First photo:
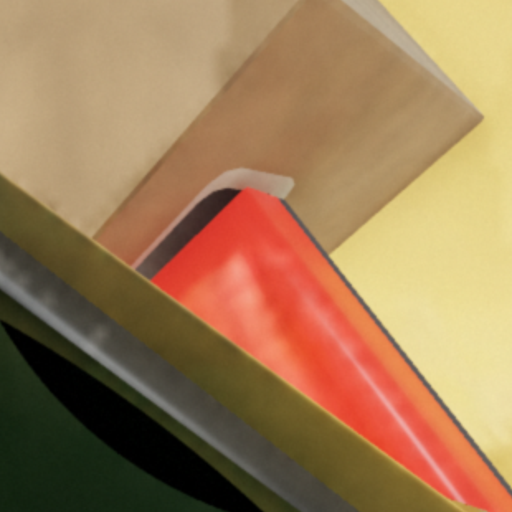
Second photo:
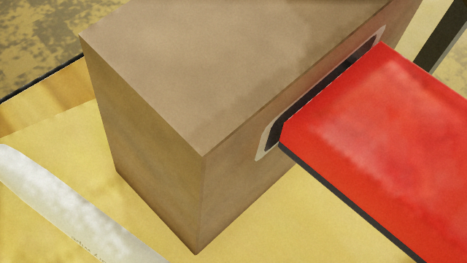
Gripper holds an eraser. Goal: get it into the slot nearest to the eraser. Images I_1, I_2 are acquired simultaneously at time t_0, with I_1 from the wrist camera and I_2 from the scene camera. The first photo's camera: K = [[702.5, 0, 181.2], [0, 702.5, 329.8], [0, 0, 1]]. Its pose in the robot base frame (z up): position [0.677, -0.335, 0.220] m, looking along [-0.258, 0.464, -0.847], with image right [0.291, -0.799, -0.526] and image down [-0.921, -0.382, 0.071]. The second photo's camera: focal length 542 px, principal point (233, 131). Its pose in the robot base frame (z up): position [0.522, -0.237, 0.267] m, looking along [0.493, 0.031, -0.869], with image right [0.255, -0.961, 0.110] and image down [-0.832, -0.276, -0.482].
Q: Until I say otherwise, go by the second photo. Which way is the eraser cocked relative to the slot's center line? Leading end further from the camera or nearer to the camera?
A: Further
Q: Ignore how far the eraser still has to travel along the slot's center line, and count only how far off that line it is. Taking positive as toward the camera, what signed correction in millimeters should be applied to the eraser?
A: +2.5 mm
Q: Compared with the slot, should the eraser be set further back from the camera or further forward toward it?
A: Further forward
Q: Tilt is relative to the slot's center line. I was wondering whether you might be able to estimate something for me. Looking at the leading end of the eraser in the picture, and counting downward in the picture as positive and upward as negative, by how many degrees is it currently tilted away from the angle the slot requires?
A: +4°
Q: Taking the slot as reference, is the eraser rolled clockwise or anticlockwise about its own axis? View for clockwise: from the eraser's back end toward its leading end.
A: Clockwise
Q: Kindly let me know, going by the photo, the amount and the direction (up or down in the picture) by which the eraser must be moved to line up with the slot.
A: Down, 2.0 mm
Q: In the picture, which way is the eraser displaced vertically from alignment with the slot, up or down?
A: Up
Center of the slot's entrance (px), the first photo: (153, 289)
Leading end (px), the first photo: (168, 285)
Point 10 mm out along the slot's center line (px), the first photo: (179, 327)
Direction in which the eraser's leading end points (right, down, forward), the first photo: [-0.52, -0.79, 0.34]
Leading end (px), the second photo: (328, 92)
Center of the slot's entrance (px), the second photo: (321, 93)
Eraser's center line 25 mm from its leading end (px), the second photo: (380, 131)
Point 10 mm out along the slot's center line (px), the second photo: (340, 110)
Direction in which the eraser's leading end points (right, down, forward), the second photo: [-0.72, -0.61, 0.33]
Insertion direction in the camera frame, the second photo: [-0.70, -0.66, 0.28]
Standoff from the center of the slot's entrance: 1.4 mm
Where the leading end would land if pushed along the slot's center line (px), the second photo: (325, 89)
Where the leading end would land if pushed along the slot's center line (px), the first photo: (165, 280)
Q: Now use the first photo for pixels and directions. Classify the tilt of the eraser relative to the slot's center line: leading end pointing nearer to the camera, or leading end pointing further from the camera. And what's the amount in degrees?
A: 4° further
